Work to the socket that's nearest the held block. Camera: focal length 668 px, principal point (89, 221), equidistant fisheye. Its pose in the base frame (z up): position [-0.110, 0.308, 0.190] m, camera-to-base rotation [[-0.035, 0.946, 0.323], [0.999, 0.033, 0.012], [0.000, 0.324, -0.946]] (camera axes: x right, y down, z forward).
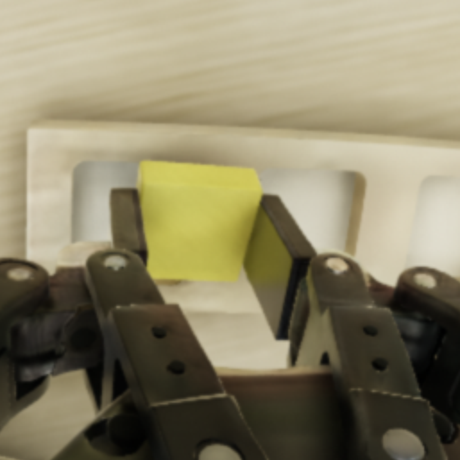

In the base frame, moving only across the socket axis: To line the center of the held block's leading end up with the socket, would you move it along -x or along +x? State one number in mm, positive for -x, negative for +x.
-7

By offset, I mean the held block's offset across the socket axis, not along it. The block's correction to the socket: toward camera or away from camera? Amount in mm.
Away from camera, 1 mm.

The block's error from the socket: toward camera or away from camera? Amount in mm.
Toward camera, 1 mm.

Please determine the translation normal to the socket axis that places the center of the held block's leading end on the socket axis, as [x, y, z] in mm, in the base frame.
[6.9, -14.8, 0.0]

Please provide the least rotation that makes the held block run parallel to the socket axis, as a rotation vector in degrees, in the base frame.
[1, -19, 0]

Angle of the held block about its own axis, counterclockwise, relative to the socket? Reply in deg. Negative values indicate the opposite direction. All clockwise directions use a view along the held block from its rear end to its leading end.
-2

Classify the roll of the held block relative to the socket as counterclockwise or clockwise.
Clockwise

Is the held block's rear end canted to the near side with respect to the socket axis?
No

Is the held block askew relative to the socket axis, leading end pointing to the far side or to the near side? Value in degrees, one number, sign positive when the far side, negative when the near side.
-18

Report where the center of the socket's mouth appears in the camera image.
(130, 225)

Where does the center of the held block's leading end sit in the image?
(188, 211)

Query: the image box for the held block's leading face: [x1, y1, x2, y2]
[125, 158, 255, 258]

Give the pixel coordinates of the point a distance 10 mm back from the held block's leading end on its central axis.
(193, 234)

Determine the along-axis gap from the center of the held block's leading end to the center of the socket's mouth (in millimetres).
7

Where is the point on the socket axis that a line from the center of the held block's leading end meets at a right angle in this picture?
(132, 233)

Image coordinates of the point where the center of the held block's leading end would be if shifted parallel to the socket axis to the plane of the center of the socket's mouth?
(185, 203)
